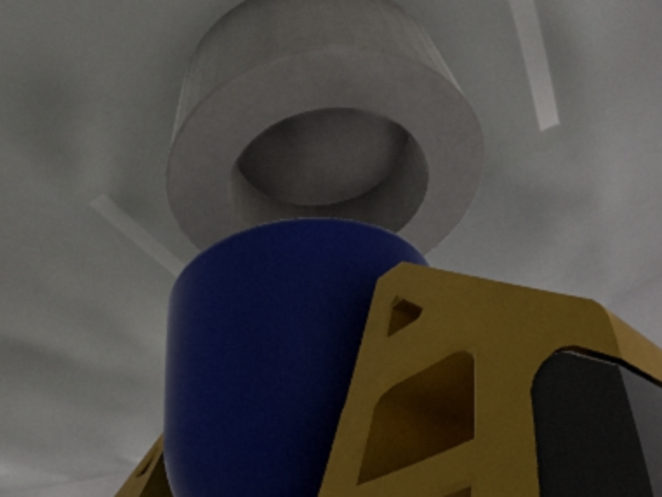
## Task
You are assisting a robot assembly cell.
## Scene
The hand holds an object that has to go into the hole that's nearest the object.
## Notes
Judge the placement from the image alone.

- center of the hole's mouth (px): (329, 192)
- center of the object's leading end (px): (301, 298)
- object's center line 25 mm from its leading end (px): (320, 441)
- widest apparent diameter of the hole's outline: 202 px
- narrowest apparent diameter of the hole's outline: 149 px
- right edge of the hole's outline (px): (428, 178)
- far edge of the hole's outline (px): (336, 257)
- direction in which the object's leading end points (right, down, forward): [-0.14, -0.70, 0.70]
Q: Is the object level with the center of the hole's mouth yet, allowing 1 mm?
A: no
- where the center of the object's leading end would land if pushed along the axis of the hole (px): (288, 170)
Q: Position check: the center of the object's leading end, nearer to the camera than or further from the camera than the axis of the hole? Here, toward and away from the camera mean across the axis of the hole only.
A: nearer
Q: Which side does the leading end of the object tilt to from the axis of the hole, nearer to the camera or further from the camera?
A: nearer
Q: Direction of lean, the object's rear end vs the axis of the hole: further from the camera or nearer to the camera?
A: further
